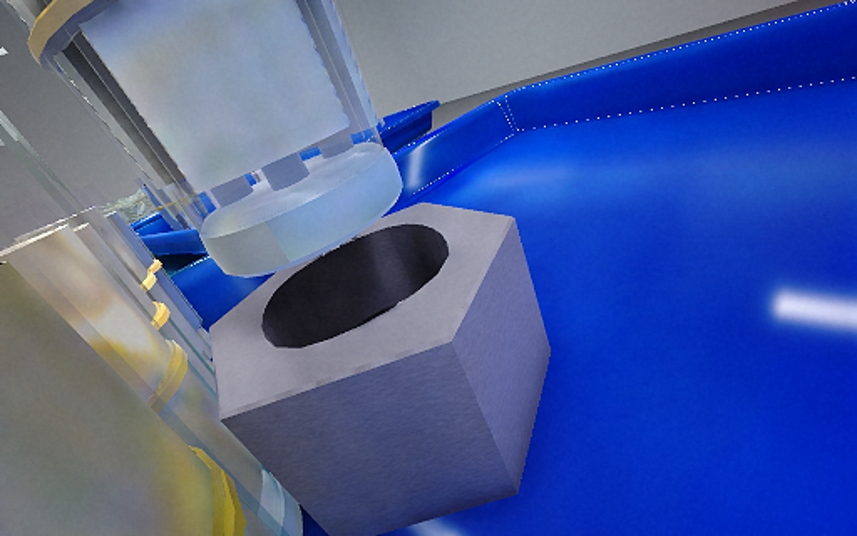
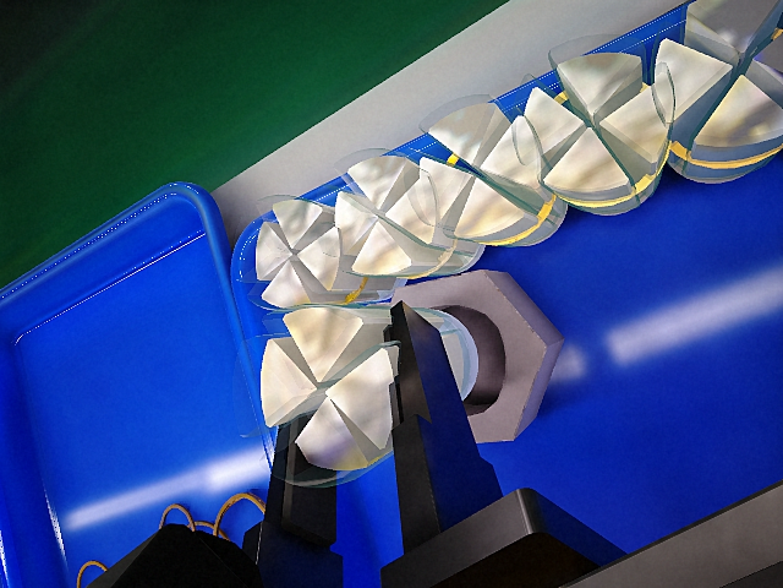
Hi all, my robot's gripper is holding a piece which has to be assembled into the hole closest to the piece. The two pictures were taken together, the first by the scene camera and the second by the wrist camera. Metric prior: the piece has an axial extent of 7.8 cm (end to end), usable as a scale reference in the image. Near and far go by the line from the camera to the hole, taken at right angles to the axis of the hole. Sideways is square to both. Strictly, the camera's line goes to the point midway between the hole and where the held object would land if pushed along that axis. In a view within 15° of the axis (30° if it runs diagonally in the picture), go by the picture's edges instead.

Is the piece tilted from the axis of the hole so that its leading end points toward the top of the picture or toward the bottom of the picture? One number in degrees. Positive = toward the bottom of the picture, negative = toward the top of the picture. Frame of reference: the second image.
0

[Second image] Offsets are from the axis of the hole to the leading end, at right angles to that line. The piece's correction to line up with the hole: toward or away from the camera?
Toward

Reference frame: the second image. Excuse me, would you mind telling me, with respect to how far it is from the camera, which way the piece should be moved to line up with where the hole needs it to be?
Nearer the camera

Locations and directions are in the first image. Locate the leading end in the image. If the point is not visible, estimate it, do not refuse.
[317, 225]

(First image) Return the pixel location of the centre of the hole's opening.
[353, 274]

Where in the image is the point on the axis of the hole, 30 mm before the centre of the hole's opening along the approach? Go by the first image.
[280, 138]

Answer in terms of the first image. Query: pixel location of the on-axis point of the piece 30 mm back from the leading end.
[223, 56]

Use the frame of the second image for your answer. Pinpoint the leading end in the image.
[430, 360]

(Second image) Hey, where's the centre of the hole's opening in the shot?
[450, 360]

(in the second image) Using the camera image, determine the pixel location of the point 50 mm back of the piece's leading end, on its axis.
[360, 379]

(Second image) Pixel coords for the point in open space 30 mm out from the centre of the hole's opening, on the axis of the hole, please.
[419, 371]

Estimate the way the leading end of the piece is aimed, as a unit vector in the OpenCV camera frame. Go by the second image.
[0.44, 0.00, 0.90]

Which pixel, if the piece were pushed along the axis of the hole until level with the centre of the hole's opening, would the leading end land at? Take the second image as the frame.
[443, 356]

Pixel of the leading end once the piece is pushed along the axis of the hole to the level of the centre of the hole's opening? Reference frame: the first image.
[349, 282]
